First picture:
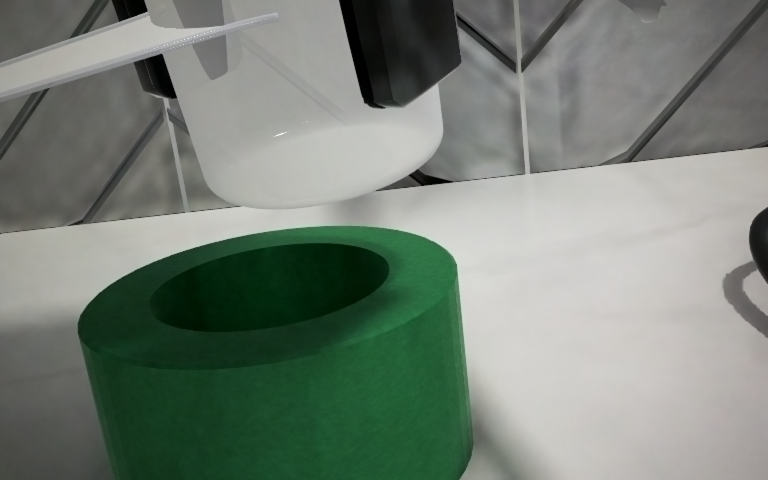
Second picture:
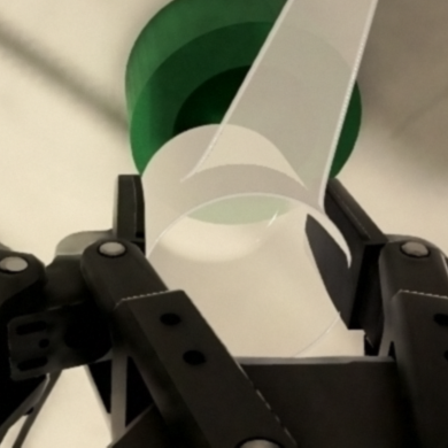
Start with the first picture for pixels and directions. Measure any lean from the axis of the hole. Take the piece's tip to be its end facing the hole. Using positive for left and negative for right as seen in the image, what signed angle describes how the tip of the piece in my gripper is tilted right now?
-5°
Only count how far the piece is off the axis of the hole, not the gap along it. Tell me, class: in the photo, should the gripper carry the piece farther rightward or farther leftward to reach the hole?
It should carry it farther leftward.
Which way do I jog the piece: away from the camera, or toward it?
away
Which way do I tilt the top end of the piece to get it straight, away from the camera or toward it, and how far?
Away from the camera, 8 degrees
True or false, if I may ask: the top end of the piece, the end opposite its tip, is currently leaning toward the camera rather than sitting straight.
True
